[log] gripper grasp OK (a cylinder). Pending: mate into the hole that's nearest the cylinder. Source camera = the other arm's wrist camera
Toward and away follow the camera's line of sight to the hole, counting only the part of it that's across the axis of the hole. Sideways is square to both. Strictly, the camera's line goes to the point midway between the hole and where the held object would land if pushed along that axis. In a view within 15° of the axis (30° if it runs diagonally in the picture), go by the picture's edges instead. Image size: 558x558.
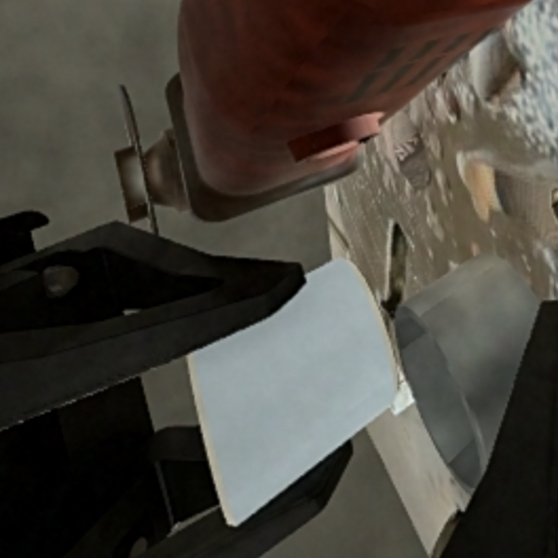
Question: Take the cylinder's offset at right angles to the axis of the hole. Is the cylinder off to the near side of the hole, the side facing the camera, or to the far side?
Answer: far
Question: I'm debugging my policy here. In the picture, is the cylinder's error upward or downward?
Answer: Upward
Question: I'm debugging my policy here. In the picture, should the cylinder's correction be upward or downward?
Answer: Downward
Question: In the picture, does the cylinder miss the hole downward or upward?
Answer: It misses upward in the picture.
